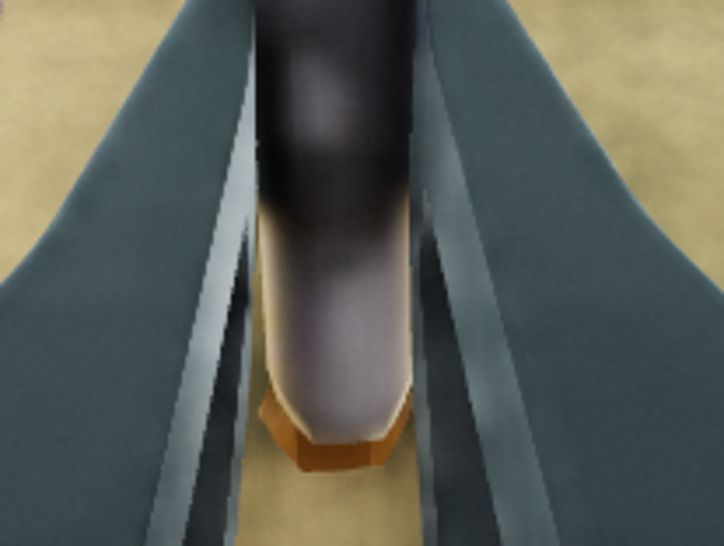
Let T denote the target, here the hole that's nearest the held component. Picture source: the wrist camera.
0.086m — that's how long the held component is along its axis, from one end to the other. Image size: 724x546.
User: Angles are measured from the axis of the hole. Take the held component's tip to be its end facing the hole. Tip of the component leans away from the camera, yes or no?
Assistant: No
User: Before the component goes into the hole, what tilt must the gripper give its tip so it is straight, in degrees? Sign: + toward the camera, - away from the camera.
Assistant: -4°
